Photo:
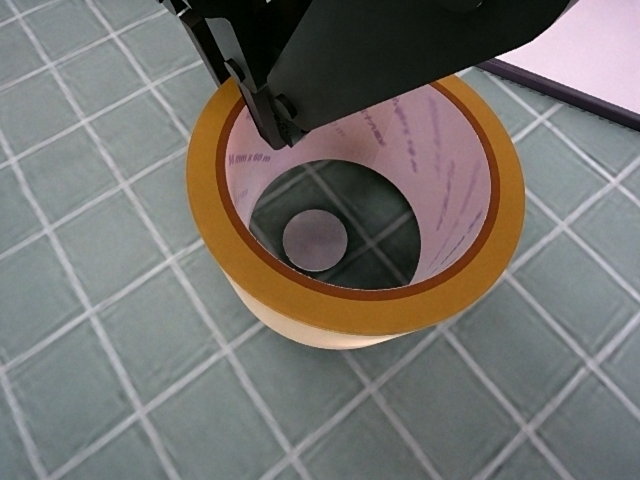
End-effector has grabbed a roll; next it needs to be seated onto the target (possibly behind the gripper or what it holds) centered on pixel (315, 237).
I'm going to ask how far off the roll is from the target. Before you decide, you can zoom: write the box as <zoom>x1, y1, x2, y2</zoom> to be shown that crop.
<zoom>170, 90, 520, 440</zoom>
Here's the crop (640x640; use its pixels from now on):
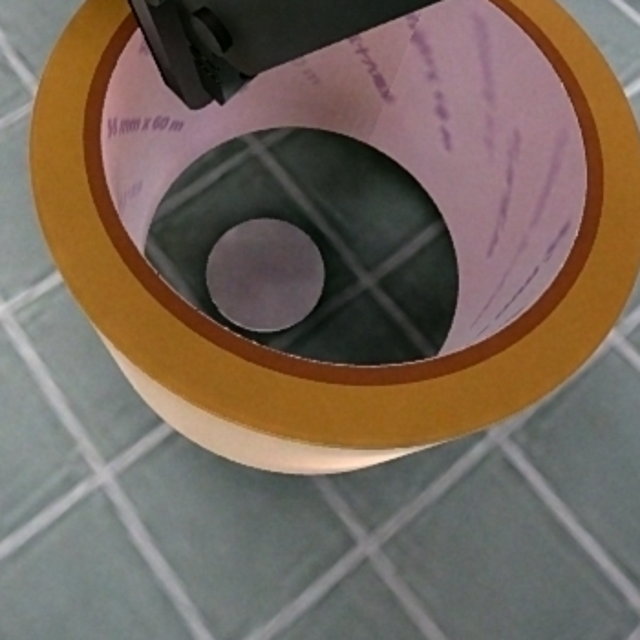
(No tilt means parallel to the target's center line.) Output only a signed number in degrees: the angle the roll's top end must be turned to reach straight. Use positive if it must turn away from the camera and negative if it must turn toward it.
-2
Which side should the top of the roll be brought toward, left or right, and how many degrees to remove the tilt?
Left, 4°
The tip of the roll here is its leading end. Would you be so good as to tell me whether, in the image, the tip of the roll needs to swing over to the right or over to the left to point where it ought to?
It needs to swing 4° over to the right.
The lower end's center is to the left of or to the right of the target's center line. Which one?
Right
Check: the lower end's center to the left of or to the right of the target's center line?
Right
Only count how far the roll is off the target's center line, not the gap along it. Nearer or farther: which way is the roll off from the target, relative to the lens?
Farther
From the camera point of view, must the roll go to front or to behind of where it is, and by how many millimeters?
To front, 0.8 mm
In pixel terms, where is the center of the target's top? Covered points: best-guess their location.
[265, 269]
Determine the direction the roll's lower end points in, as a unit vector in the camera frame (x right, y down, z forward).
[-0.09, 0.36, 0.93]
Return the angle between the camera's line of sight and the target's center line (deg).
20
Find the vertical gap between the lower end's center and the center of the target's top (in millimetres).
4.8
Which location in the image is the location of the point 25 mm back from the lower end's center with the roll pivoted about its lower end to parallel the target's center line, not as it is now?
[310, 216]
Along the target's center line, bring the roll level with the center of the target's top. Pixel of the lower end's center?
[302, 268]
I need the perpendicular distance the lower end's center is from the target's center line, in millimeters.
8.9
